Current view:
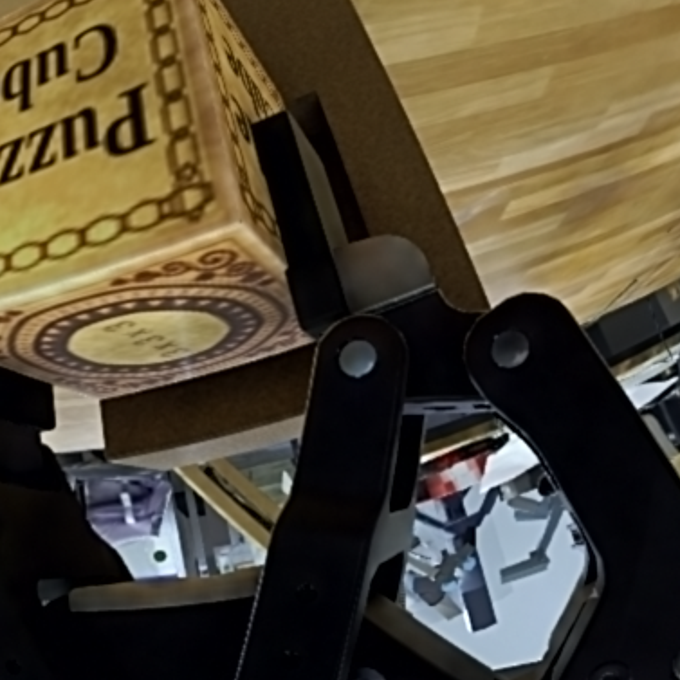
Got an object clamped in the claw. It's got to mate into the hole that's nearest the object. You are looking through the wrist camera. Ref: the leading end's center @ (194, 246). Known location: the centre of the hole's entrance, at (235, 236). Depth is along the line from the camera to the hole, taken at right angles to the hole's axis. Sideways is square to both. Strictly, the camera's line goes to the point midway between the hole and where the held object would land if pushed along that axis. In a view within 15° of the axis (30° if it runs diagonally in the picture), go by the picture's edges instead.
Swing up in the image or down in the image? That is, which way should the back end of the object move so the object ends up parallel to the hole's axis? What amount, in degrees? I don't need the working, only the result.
0°
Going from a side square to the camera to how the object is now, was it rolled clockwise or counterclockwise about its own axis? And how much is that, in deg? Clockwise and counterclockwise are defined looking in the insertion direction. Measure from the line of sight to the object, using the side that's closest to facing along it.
clockwise, 36°
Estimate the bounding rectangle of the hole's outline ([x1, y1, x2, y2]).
[115, 89, 395, 392]
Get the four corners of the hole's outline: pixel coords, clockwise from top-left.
(115, 175), (315, 89), (395, 311), (141, 392)
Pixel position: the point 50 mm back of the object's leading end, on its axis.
(68, 140)
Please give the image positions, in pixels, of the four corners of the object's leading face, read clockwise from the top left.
(80, 179), (281, 96), (352, 328), (98, 400)
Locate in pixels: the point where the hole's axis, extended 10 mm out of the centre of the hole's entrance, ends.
(218, 221)
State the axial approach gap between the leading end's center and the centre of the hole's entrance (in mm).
11 mm
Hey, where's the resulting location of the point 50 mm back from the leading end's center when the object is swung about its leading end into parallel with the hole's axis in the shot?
(67, 138)
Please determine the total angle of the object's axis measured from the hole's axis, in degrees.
1°
